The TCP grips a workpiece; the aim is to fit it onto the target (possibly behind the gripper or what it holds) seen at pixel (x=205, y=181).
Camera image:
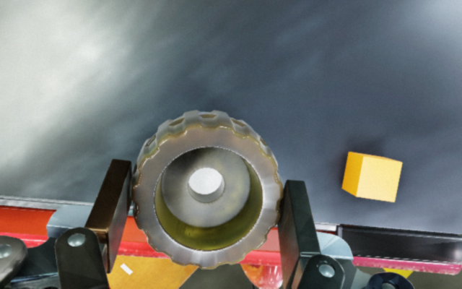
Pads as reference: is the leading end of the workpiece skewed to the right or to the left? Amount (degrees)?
3° left
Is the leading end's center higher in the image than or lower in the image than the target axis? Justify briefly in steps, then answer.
Leading end at (204, 177), target at (205, 181)
Gap along the axis ≈ 3.2 mm
Pushed straight on, it lands at (204, 176)
Its miss has a component of 5.1 px toward the top of the picture
Scale that way ≈ 2.14 px/mm
Offset = 5.1 / 2.14 = 2.4 mm
Answer: Higher
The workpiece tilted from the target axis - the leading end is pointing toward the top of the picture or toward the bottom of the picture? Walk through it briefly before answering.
Leading end at (204, 177)
30 mm back along its center line: (208, 198)
If it were straight, that would be at (209, 192)
The difference has a component of 6.0 px toward the bottom of the picture
At about 2.58 px/mm, that's 6.0 / 2.58 = 2.3 mm
Its back end leans asin(2.3 / 30) = 4° that way, so its leading end points toward the top of the picture
Answer: Up
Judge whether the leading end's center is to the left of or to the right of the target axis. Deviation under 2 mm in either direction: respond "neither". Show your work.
Leading end at (204, 177), target at (205, 181)
Gap along the axis ≈ 3.2 mm
Pushed straight on, it lands at (204, 176)
Its miss has a component of 1.3 px to the left
Scale that way ≈ 2.18 px/mm
Offset = 1.3 / 2.18 = 0.6 mm
Answer: neither
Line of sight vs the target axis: 12°
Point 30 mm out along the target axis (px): (210, 196)
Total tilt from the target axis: 4°
